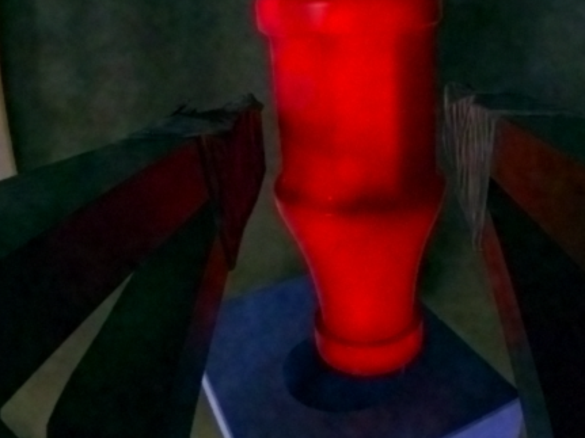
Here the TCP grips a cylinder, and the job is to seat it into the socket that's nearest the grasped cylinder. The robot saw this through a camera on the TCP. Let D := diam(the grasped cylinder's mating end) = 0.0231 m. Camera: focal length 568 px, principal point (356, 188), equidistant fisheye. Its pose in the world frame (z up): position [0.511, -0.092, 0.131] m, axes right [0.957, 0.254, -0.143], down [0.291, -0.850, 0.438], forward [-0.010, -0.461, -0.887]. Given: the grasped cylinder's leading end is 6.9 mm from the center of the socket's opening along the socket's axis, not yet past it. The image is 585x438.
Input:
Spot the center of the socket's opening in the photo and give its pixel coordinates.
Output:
(343, 367)
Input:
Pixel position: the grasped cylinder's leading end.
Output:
(369, 343)
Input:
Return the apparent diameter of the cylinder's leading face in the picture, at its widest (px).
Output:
105
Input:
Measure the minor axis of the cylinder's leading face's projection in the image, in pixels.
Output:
64
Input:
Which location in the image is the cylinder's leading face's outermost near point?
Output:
(374, 378)
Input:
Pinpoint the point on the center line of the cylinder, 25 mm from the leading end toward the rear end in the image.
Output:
(363, 244)
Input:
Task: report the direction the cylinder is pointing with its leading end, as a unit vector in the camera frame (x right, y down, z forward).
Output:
[0.06, 0.92, 0.39]
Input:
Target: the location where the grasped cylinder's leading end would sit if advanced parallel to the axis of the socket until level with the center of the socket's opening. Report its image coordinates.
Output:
(371, 365)
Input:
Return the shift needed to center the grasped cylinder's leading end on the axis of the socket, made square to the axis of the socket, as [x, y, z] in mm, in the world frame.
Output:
[-6.0, -2.0, 0.9]
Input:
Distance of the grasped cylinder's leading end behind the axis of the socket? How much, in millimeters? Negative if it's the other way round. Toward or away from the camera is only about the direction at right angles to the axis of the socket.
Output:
-0.4
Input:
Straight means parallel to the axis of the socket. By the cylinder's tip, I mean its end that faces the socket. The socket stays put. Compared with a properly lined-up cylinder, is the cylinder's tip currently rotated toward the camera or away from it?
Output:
The tip is rotated 3° toward the camera.
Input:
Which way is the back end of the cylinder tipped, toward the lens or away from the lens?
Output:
Away from the lens
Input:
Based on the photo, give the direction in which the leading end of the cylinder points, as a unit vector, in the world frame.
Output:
[0.32, -0.95, 0.05]
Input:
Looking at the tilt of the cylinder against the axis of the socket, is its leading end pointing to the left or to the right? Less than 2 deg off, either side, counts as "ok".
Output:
ok
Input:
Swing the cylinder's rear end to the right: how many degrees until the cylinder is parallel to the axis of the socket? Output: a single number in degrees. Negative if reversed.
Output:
-1
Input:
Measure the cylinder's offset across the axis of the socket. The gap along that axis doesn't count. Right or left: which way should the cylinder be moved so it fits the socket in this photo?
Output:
left
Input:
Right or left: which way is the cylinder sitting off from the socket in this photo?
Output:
right
